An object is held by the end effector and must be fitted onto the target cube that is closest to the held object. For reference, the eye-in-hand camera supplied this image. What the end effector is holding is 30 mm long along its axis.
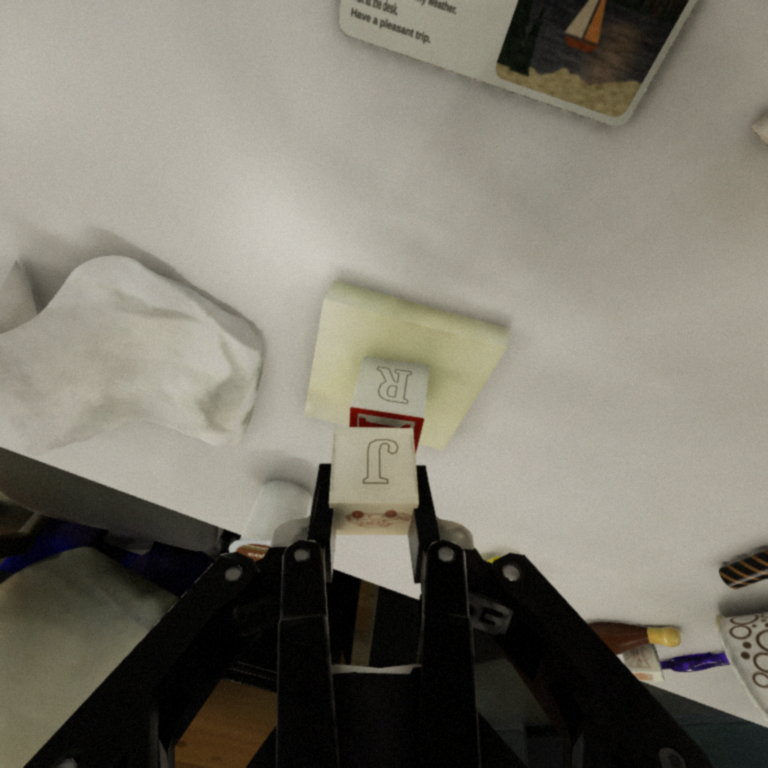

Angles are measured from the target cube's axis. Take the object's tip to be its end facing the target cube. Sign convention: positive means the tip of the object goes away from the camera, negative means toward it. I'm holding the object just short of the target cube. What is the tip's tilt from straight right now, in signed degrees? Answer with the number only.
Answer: -4
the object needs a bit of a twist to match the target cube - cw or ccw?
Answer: cw
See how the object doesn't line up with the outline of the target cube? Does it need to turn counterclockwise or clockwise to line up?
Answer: clockwise
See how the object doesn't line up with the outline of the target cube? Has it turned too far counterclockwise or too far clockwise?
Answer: counterclockwise
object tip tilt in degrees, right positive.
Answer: -9
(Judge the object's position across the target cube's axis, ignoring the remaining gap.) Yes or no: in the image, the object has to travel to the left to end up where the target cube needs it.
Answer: No
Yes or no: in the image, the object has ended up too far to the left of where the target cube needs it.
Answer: Yes
